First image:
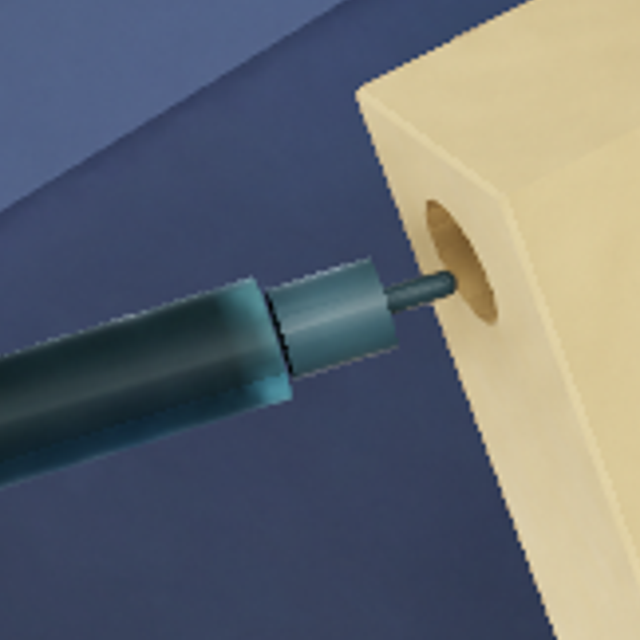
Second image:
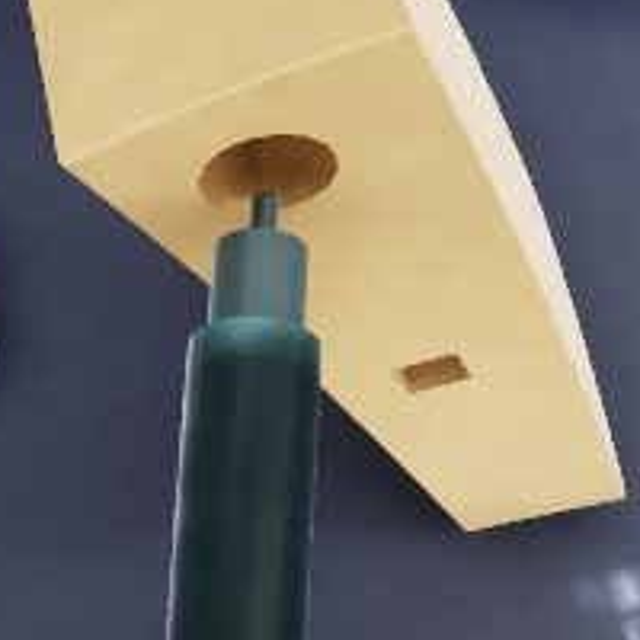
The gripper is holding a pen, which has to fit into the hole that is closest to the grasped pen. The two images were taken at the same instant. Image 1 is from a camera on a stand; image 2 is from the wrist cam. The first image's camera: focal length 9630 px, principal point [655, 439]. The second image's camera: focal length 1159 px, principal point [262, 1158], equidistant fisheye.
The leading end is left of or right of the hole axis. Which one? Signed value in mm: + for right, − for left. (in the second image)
-1

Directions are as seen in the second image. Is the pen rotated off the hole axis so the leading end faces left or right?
right

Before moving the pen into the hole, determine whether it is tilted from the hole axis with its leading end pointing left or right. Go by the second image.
right

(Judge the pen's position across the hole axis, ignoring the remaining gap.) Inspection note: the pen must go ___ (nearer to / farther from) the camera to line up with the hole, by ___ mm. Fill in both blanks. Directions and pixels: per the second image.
Nearer to, 2 mm

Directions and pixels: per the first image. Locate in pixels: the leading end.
[457, 279]

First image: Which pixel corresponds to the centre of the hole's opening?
[461, 262]

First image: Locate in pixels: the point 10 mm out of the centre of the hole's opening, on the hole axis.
[340, 325]

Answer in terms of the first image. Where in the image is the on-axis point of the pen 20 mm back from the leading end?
[190, 362]

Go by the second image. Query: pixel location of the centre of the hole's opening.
[268, 174]

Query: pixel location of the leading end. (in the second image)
[265, 193]

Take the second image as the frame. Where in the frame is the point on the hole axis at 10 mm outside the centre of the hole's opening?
[296, 279]

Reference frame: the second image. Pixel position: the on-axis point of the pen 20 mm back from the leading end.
[250, 419]

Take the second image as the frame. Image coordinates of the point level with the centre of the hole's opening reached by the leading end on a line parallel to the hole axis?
[264, 189]

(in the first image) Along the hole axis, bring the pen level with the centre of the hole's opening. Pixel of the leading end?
[462, 276]
